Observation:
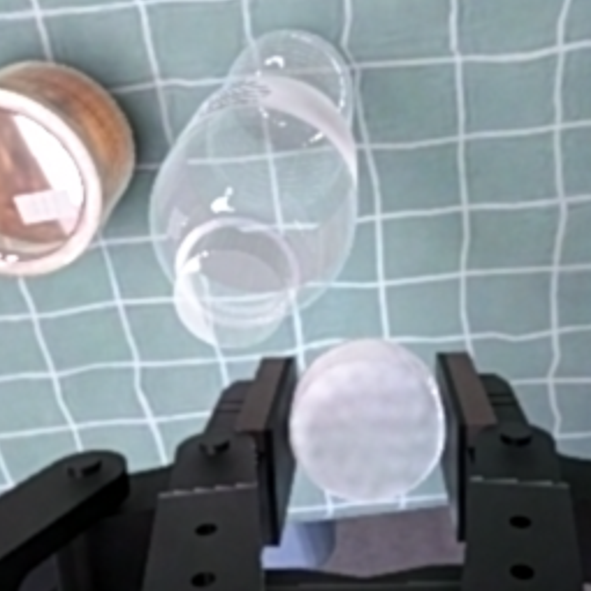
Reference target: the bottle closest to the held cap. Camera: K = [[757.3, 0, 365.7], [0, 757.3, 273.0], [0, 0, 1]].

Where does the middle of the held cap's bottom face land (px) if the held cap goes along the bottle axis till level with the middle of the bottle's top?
(364, 340)
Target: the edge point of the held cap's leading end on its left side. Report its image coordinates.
(294, 396)
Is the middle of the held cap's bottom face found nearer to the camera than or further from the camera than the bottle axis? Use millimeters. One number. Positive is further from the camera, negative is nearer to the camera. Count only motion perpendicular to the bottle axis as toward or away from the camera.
6.7
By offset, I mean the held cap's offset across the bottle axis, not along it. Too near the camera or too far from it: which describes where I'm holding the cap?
Too far from it.
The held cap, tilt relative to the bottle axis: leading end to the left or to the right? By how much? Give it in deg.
right, 2 deg
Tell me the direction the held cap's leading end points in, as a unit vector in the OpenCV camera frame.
[-0.01, -0.23, 0.97]
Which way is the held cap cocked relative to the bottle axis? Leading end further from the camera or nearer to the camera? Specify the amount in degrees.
further, 13 deg
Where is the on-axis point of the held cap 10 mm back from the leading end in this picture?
(366, 426)
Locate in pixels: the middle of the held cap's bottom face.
(366, 405)
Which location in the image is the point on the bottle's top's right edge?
(286, 307)
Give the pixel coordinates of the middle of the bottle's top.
(230, 300)
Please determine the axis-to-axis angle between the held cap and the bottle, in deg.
13 deg
